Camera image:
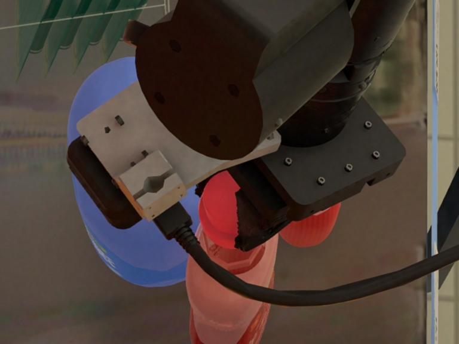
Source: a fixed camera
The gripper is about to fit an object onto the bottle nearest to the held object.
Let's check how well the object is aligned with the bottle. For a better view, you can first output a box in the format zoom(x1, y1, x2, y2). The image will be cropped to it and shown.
zoom(140, 130, 300, 290)
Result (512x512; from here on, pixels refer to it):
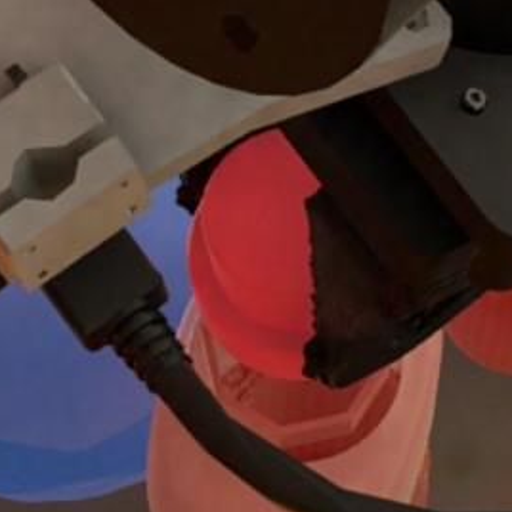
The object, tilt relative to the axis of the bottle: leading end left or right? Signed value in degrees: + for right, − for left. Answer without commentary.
5
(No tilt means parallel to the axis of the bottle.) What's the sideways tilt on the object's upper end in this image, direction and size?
Left, 5°
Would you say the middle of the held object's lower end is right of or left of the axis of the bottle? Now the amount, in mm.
1.7 mm right
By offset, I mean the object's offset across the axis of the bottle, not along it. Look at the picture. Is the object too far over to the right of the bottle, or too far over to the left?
right
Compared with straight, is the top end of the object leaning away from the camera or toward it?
Away
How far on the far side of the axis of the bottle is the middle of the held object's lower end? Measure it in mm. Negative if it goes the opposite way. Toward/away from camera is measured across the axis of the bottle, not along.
8.3
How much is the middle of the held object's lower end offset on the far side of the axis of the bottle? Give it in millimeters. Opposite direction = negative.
8.3
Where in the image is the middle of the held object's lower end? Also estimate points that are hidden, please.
[306, 271]
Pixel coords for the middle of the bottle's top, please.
[295, 344]
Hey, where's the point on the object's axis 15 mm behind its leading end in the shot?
[298, 237]
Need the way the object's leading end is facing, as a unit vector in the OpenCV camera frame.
[0.09, 0.38, 0.92]
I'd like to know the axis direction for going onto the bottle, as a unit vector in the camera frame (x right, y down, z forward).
[0.00, 0.34, 0.94]
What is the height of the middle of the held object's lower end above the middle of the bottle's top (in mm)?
12.3
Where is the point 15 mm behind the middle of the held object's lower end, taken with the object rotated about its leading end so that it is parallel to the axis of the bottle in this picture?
[307, 241]
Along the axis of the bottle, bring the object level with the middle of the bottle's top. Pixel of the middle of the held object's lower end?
[306, 295]
